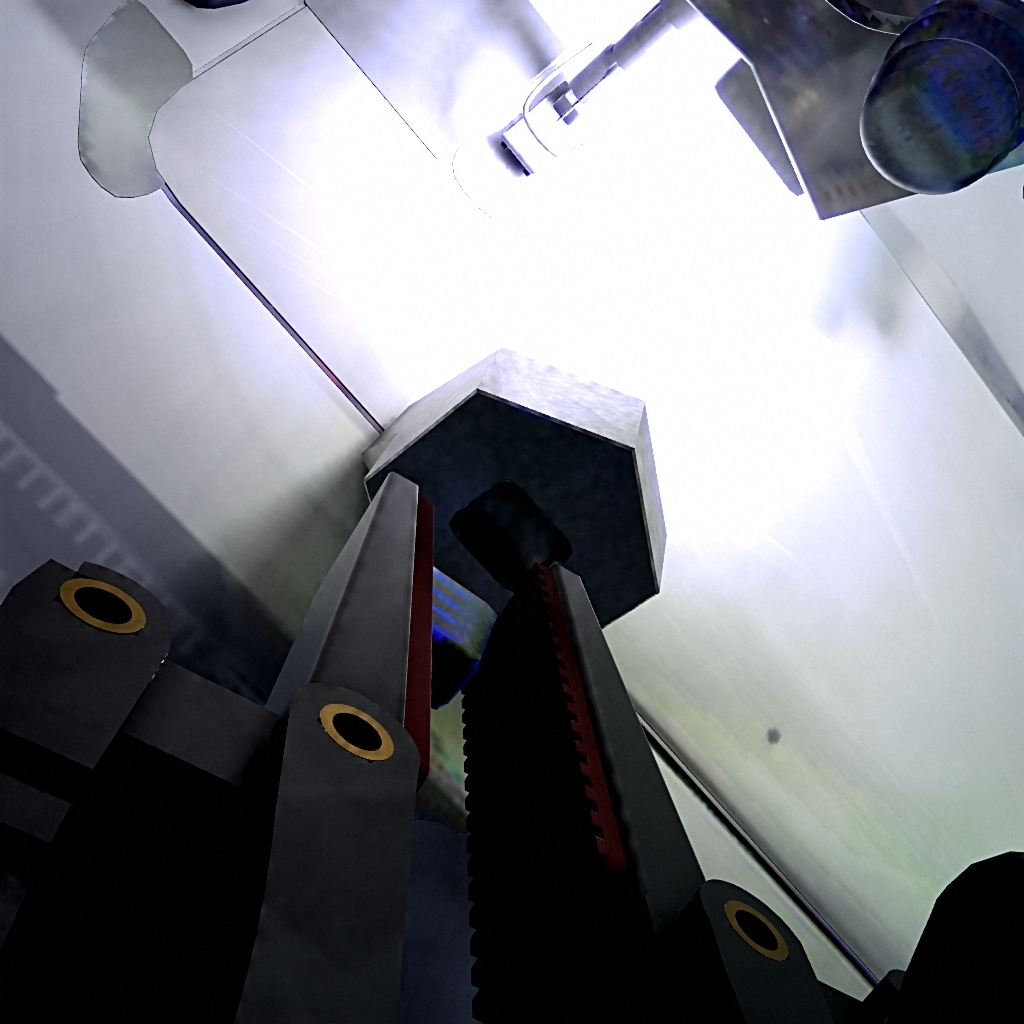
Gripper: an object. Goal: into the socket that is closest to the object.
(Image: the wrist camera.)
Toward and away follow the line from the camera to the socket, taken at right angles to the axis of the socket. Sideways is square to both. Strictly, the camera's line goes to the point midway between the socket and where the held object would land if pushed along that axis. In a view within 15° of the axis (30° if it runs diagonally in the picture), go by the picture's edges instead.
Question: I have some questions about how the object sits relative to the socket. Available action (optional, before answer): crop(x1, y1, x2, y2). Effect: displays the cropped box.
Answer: crop(230, 290, 760, 820)
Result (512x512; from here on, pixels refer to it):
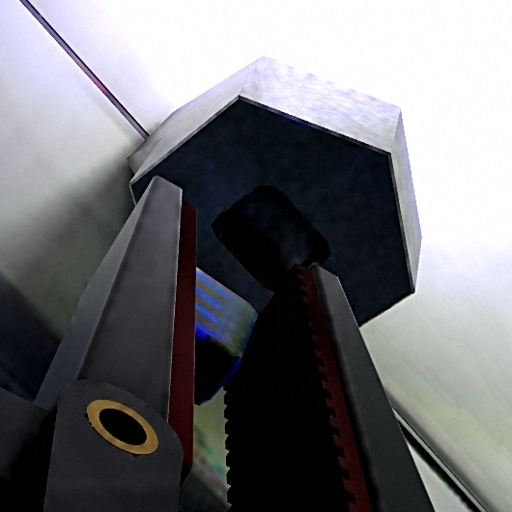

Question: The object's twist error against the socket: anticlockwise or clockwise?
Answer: The twist error is anticlockwise.

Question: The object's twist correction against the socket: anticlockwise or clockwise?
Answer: The twist correction is clockwise.

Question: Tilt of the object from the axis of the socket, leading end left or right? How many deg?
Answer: 0°

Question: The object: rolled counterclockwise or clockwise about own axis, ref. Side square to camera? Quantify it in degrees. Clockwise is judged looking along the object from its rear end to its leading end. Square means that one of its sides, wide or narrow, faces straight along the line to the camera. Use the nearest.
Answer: 11° clockwise

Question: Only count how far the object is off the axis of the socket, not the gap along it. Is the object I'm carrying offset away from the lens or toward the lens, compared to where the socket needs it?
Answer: It's offset toward the lens.

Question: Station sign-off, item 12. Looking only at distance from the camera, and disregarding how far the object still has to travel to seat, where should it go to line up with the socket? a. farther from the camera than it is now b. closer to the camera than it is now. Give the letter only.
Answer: a
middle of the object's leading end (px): (199, 306)
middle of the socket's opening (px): (270, 239)
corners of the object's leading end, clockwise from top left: (176, 248), (266, 309), (220, 362), (134, 304)
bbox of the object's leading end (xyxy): [134, 248, 266, 362]
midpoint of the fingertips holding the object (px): (210, 295)
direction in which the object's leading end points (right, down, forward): [0.20, -0.46, 0.86]

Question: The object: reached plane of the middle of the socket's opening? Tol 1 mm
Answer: no
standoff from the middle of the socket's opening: 44.1 mm
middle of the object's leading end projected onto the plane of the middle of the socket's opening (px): (254, 188)
